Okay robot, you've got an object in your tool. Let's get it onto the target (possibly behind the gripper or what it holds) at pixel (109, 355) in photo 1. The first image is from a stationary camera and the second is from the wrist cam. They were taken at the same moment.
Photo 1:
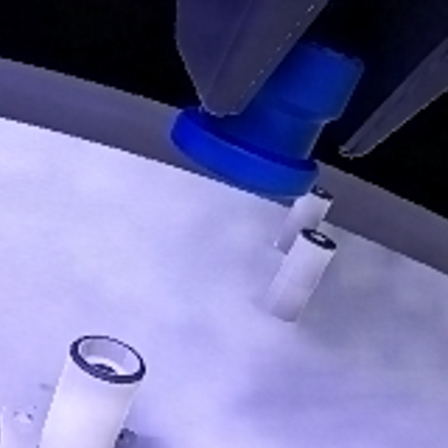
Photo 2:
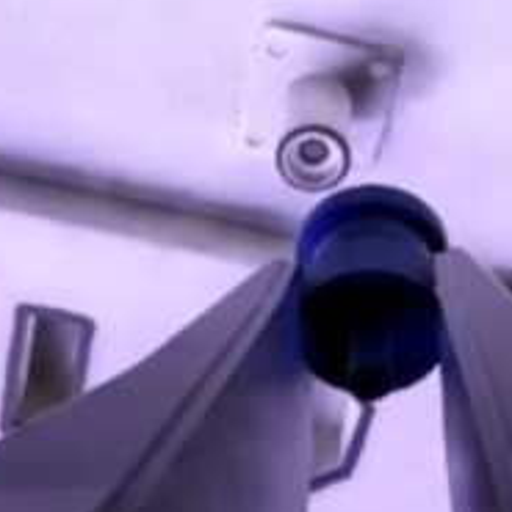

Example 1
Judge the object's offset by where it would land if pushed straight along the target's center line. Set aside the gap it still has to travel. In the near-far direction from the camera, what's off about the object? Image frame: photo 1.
It's too far from the camera.
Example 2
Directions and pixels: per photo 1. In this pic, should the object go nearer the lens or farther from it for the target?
Nearer
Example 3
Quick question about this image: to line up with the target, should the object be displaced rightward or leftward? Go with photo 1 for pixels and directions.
It should be displaced leftward.
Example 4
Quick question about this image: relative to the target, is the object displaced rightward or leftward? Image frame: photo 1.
It's displaced rightward.
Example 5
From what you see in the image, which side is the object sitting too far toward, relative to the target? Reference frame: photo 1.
The right
